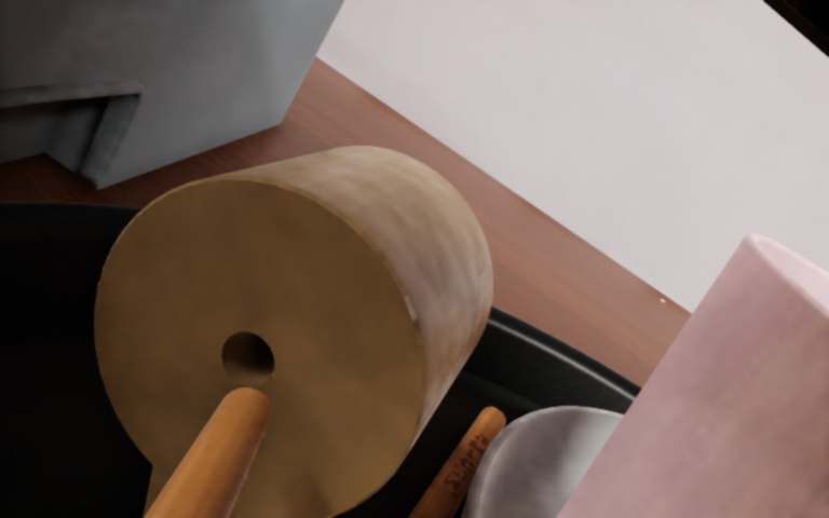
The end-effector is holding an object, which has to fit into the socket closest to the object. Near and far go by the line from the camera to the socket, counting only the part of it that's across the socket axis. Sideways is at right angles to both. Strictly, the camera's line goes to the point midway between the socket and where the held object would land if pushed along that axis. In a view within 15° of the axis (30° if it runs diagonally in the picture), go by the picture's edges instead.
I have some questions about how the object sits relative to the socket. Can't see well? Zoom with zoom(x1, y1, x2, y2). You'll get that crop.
zoom(50, 68, 500, 518)
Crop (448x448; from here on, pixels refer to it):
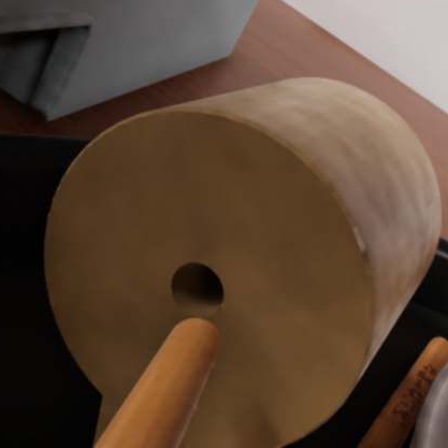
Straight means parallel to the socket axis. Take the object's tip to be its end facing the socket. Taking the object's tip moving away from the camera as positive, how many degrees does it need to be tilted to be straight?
-12.3°
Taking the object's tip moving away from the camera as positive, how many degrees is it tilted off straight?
12.3°
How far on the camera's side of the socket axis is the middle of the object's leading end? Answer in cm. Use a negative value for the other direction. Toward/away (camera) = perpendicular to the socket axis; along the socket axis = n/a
0.4
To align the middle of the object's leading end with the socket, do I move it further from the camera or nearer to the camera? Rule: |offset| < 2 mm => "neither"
further
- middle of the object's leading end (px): [197, 337]
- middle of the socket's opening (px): [197, 290]
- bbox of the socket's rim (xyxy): [171, 262, 223, 317]
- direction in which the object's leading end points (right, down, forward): [0.01, -0.22, 0.97]
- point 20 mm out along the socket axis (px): [102, 357]
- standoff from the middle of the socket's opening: 1.1 cm
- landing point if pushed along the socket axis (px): [240, 302]
